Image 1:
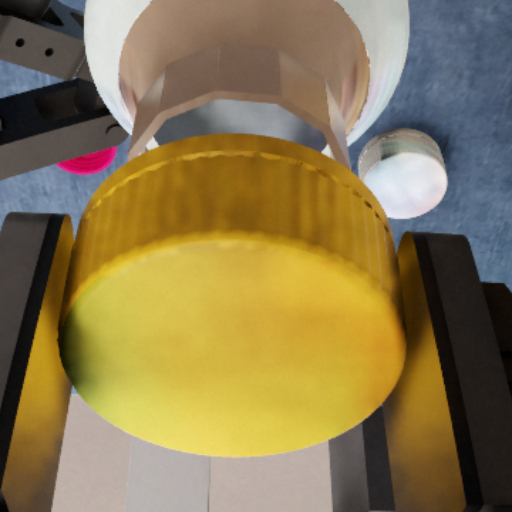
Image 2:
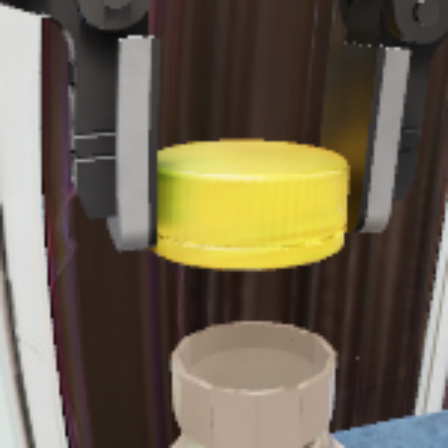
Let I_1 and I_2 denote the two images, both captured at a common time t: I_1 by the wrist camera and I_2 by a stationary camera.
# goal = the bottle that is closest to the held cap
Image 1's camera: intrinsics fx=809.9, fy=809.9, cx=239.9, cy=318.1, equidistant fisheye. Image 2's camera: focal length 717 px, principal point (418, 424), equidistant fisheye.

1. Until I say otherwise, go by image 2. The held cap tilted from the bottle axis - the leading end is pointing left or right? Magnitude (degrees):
0 degrees

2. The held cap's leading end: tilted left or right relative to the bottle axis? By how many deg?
0 degrees

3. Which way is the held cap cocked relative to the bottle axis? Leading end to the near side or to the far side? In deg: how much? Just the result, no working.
0 degrees

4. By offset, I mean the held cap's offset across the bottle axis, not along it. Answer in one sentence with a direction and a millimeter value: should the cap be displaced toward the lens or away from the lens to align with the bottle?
It should be displaced 5.9 mm toward the lens.

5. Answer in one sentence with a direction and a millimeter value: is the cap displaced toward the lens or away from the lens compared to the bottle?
It is displaced 5.9 mm away from the lens.
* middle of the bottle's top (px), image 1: (238, 185)
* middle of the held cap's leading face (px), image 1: (234, 261)
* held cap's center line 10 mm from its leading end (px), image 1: (232, 322)
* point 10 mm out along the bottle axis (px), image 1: (237, 230)
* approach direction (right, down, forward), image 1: [0.01, -0.75, 0.66]
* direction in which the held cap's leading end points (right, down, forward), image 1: [0.01, -0.75, 0.66]
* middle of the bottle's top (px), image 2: (254, 354)
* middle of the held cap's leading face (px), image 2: (244, 238)
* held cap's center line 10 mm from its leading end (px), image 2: (246, 189)
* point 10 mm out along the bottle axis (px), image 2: (255, 308)
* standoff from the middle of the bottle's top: 22.7 mm
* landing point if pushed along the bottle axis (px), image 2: (242, 341)
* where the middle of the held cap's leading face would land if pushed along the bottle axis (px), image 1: (237, 150)
